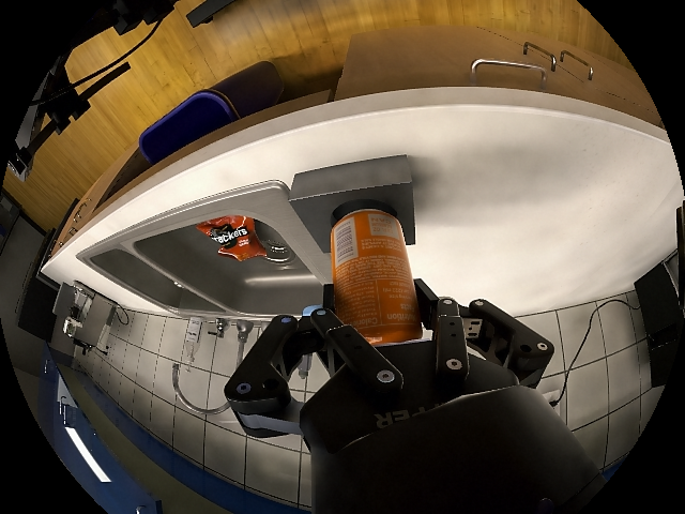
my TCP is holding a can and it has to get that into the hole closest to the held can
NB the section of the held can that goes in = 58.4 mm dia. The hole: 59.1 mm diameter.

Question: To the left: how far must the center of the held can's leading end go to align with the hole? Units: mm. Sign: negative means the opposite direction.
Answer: 1
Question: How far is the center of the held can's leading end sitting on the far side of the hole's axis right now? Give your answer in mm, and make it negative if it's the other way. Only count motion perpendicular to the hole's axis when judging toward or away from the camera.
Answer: 0
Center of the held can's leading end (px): (365,227)
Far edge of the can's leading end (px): (365,243)
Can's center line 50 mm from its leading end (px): (372,282)
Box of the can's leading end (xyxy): [336, 207, 394, 243]
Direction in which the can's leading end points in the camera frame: [-0.06, -0.86, 0.51]
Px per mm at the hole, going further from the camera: 0.7
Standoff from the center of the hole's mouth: 5 mm
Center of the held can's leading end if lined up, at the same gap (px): (364,227)
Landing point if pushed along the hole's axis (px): (365,222)
